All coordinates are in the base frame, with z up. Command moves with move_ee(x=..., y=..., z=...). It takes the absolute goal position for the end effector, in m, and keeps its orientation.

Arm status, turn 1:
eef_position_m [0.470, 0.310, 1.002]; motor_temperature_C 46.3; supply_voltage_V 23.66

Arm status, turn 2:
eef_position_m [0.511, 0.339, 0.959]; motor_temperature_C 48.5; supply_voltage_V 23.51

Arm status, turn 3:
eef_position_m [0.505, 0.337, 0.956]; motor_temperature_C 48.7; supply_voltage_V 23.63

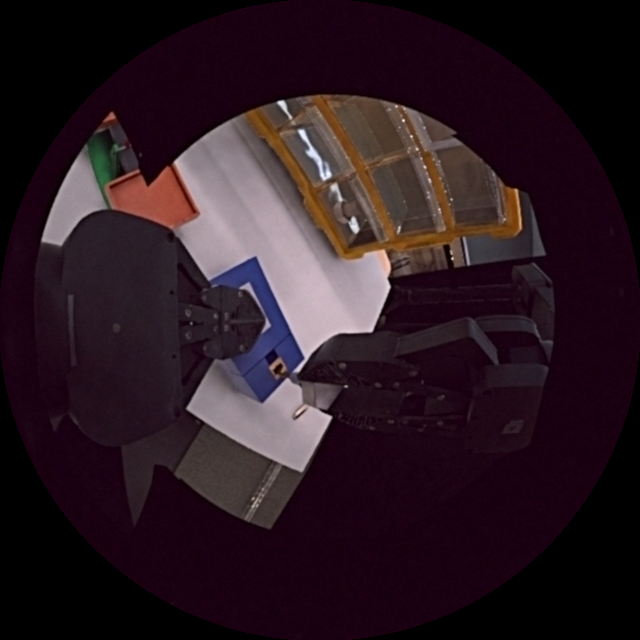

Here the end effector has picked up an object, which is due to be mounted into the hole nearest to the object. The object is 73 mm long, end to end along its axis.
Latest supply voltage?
23.63 V
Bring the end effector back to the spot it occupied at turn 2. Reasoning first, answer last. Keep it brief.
Now at [0.505, 0.337, 0.956]
Move by [0.006, 0.002, 0.003]
x: 0.505 + 0.006 = 0.511
y: 0.337 + 0.002 = 0.339
z: 0.956 + 0.003 = 0.959
Final answer: move_ee(x=0.511, y=0.339, z=0.959)
